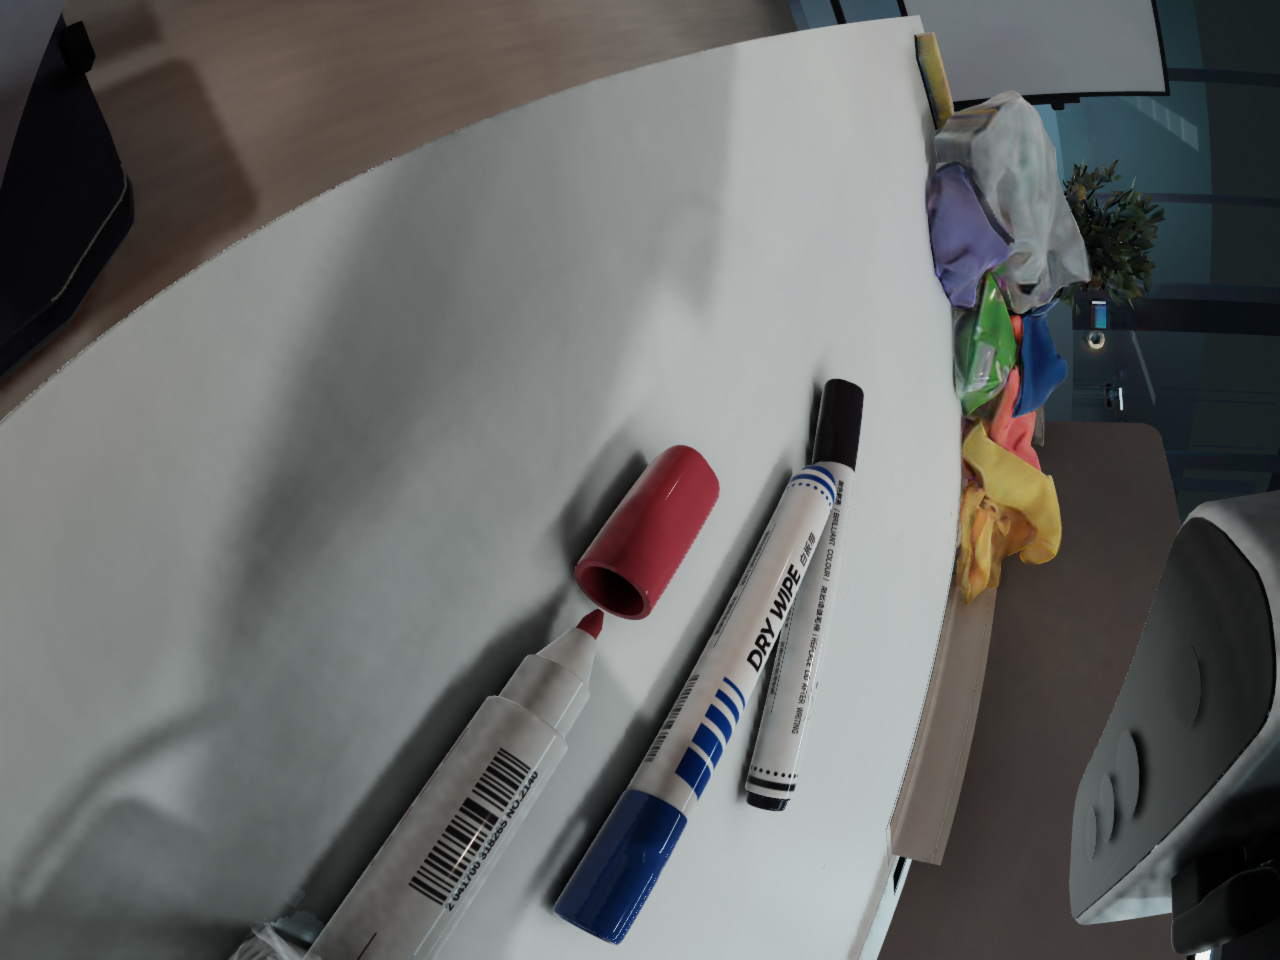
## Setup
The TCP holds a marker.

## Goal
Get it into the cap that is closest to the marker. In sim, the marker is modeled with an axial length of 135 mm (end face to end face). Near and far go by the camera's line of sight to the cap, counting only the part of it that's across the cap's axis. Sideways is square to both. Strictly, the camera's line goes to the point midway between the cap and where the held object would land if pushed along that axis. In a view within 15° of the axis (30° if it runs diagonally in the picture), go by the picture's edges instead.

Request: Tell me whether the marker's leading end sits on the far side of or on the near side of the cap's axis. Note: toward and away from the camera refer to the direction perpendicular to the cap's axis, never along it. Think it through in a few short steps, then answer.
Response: Leading end at [600, 610], cap at [611, 591]
Gap along the axis ≈ 2.9 mm
Pushed straight in, it lands at [608, 598]
Its miss has a component of 7.0 px to the far side
Scale that way ≈ 2.81 px/mm
Offset = 7.0 / 2.81 = 2.5 mm
Answer: Far side
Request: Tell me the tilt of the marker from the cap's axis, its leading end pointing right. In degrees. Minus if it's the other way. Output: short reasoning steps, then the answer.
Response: Leading end at [600, 610]
50 mm back along its center line: [432, 864]
If it were straight, that would be at [429, 861]
The difference has a component of 4.7 px right
At about 7.11 px/mm, that's 4.7 / 7.11 = 0.7 mm
Its rear end leans asin(0.7 / 50) = 1° that way, so its leading end points left
Answer: -1
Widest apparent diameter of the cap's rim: 72 px
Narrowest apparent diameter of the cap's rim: 35 px
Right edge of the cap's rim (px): [642, 611]
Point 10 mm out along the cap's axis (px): [581, 636]
